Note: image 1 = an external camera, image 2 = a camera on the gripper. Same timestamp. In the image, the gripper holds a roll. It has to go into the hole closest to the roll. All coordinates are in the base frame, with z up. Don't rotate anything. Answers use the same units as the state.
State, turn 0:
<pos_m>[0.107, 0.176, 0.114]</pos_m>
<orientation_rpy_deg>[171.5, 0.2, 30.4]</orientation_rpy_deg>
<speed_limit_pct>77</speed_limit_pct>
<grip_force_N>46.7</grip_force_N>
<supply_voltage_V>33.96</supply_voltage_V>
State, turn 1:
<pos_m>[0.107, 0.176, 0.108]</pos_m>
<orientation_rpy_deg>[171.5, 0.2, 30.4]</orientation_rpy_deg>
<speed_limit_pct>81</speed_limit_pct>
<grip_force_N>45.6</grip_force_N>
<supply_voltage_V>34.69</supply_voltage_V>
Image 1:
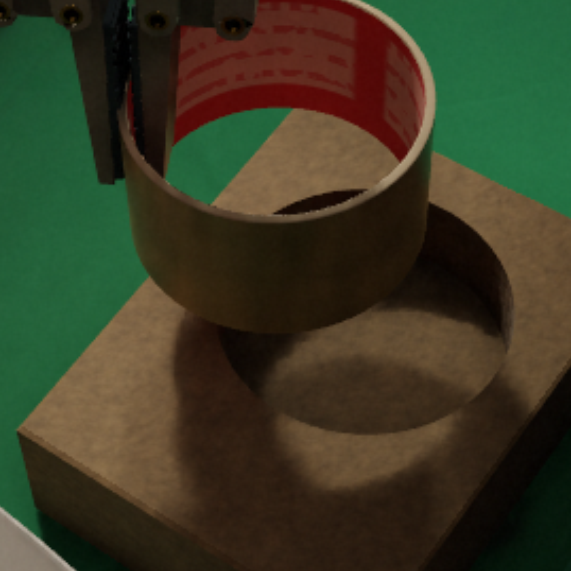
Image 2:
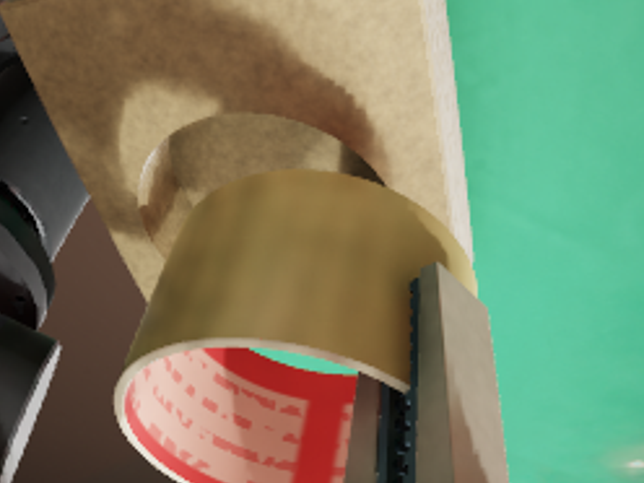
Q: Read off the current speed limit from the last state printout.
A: 81%
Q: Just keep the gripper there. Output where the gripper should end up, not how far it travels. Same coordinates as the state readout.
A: [0.107, 0.176, 0.108]
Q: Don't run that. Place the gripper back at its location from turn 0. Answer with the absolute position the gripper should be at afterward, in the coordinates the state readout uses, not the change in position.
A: [0.107, 0.176, 0.114]
